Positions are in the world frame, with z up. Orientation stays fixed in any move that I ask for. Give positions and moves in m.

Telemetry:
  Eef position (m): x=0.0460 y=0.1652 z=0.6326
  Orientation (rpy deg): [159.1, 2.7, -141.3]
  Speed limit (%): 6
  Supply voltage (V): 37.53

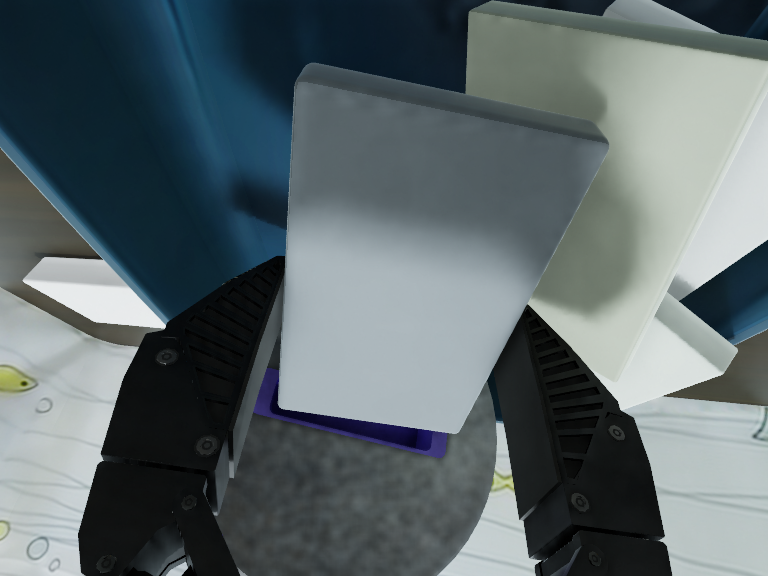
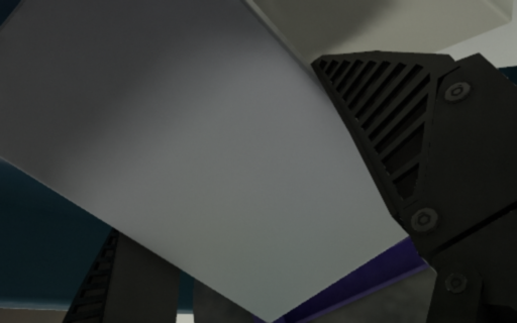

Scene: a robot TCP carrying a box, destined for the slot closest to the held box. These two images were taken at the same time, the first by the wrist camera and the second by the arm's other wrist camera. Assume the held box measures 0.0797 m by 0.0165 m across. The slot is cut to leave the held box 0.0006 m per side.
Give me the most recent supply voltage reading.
37.53 V
